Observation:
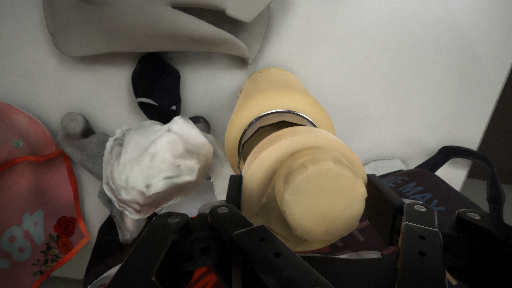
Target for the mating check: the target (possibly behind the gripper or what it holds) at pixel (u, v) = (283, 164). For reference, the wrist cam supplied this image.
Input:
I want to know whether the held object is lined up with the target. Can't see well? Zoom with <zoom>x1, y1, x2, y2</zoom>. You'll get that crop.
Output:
<zoom>160, 68, 380, 288</zoom>
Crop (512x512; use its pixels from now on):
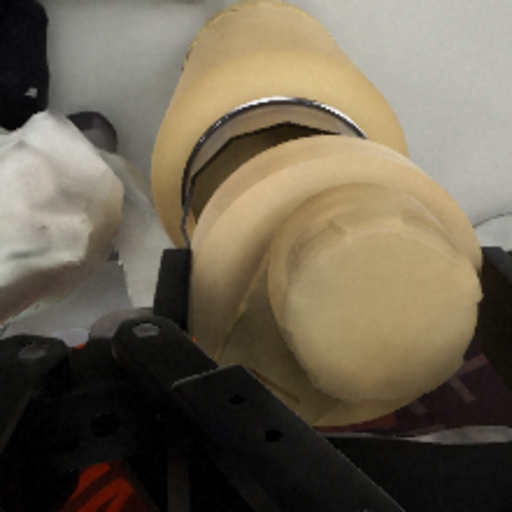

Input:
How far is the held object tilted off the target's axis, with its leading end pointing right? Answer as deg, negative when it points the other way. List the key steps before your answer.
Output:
Leading end at [321, 264]
30 mm back along its center line: [347, 322]
If it were straight, that would be at [337, 326]
The difference has a component of 10.6 px right
At about 4.63 px/mm, that's 10.6 / 4.63 = 2.3 mm
Its back end leans asin(2.3 / 30) = 4° that way, so its leading end points left
So: -4
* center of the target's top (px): [287, 225]
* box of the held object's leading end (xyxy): [189, 135, 453, 380]
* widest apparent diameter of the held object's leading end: 269 px
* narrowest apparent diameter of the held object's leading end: 241 px
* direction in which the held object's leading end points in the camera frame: [-0.05, -0.29, 0.95]
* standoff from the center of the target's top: 26.2 mm
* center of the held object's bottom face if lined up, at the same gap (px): [294, 264]
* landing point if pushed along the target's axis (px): [311, 224]
